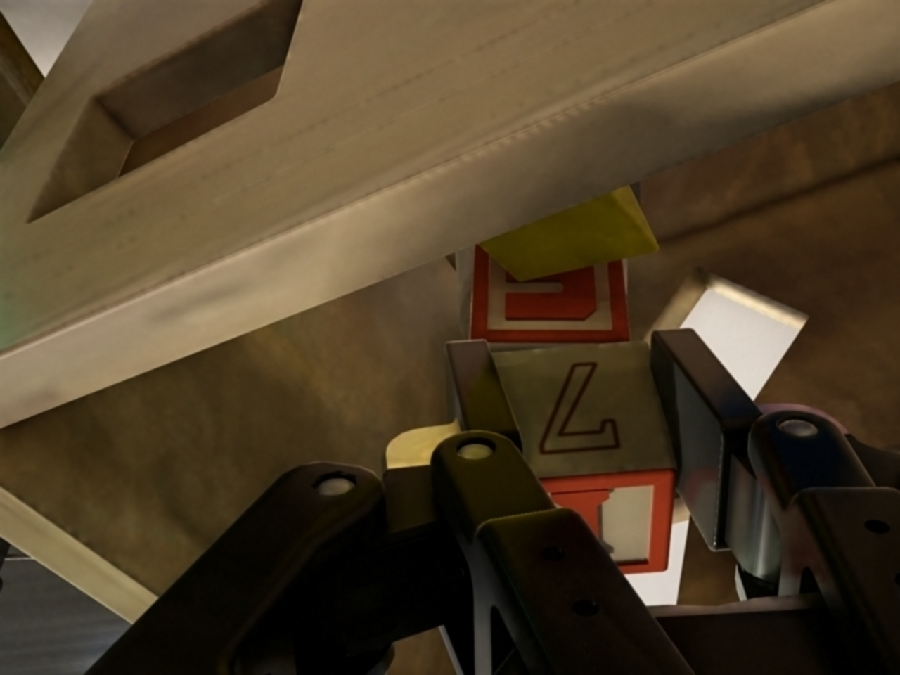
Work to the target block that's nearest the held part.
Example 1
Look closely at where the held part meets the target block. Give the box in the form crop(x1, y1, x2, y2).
crop(310, 200, 710, 600)
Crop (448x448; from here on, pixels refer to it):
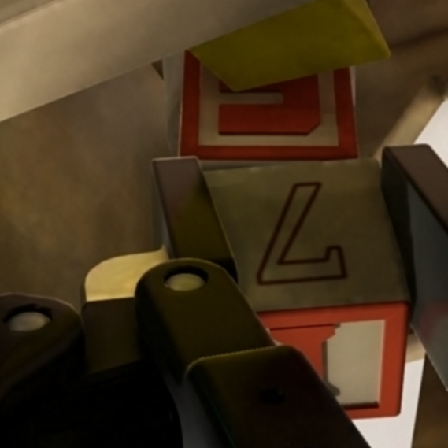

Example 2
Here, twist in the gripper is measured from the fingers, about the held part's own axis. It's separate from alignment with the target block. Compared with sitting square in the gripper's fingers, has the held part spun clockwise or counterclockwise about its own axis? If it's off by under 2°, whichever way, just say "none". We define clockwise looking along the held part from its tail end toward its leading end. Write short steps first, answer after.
Across its leading end, its midline runs from [199, 231] to [375, 217]
Square in the fingers, that would run from [198, 225] to [374, 223]
So it's rolled about 6° counterclockwise
Final answer: counterclockwise

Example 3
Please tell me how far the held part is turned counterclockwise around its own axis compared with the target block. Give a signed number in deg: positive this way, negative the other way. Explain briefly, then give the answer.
Across its leading end, its midline runs from [199, 231] to [375, 217]
Matched to the target block, that would run from [198, 228] to [375, 220]
So it's rolled about 3° counterclockwise
Final answer: 3

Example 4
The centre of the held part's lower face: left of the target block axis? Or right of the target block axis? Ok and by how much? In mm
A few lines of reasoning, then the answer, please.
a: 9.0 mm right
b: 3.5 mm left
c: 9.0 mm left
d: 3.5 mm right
Leading end at [287, 224], target block at [266, 219]
Gap along the axis ≈ 3.0 mm
Pushed straight on, it lands at [286, 210]
Its miss has a component of 20.2 px right
Scale that way ≈ 5.81 px/mm
Offset = 20.2 / 5.81 = 3.5 mm
Final answer: d

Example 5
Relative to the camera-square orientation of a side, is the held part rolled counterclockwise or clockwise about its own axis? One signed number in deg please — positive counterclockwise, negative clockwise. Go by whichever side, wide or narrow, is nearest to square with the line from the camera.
-4

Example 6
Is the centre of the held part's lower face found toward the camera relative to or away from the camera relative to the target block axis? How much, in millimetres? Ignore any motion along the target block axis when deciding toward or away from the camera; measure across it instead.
2.1 mm toward

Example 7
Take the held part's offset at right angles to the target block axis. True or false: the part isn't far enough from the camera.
True

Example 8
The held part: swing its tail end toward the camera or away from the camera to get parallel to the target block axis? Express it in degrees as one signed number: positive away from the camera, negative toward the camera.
1

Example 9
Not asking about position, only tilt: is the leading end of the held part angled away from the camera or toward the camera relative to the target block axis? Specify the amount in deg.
1° away

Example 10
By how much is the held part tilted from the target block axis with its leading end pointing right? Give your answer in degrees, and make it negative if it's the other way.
-4

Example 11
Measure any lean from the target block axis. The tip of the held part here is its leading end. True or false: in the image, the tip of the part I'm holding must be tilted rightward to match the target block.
True
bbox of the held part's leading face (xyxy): [192, 153, 379, 286]
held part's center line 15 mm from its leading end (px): [296, 292]
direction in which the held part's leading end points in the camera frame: [-0.02, -0.69, 0.72]
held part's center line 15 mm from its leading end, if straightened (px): [289, 294]
